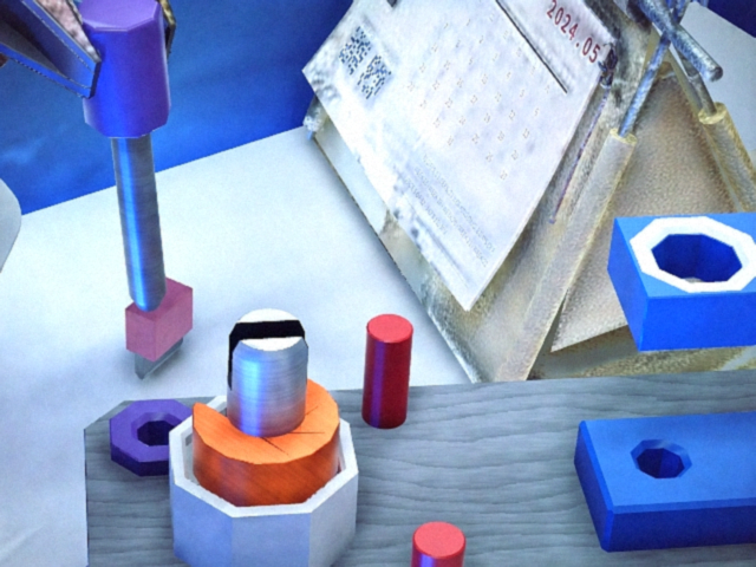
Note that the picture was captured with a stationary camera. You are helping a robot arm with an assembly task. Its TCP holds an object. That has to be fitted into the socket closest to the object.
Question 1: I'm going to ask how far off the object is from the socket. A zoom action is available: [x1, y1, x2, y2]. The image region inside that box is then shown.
[0, 100, 430, 530]
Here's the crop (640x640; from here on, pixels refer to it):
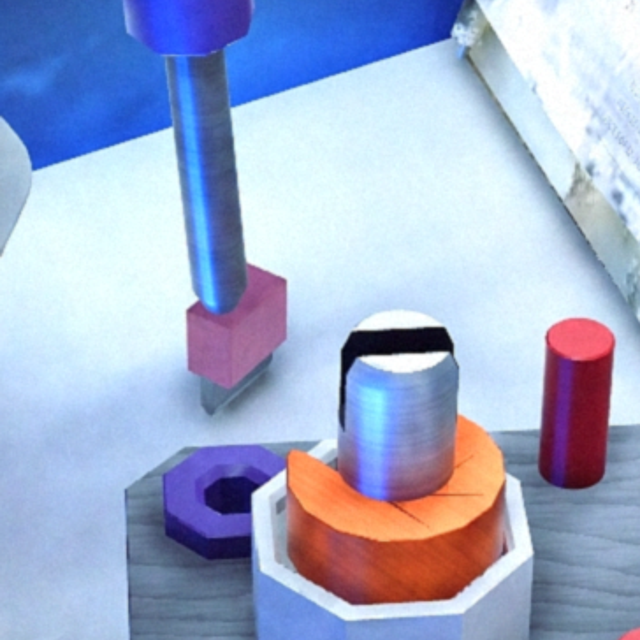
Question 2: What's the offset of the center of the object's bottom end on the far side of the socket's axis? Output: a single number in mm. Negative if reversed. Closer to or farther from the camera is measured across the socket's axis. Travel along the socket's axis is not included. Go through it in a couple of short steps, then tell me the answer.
Bottom at (222, 305), socket at (233, 488)
Gap along the axis ≈ 27.9 mm
Pushed straight in, it lands at (226, 477)
Its miss has a component of 12.0 px away from the camera
Scale that way ≈ 5.02 px/mm
Offset = 12.0 / 5.02 = 2.4 mm
Final answer: 2.4
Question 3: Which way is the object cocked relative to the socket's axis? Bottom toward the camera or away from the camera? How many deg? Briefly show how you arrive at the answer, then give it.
If it were straight, the object would be seen about 53° from end-on
It's seen about 52° from end-on
Its top leans 53 - 52 = 1° toward the camera, so its bottom points away from the camera
Final answer: away, 1 deg
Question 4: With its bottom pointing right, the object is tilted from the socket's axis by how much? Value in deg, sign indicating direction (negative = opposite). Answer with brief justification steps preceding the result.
Bottom at (222, 305)
30 mm back along its center line: (200, 107)
If it were straight, that would be at (217, 103)
The difference has a component of 17.0 px left
At about 8.51 px/mm, that's 17.0 / 8.51 = 2.0 mm
Its top leans asin(2.0 / 30) = 4° that way, so its bottom points right
Final answer: 4
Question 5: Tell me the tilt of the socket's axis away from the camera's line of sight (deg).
49 deg
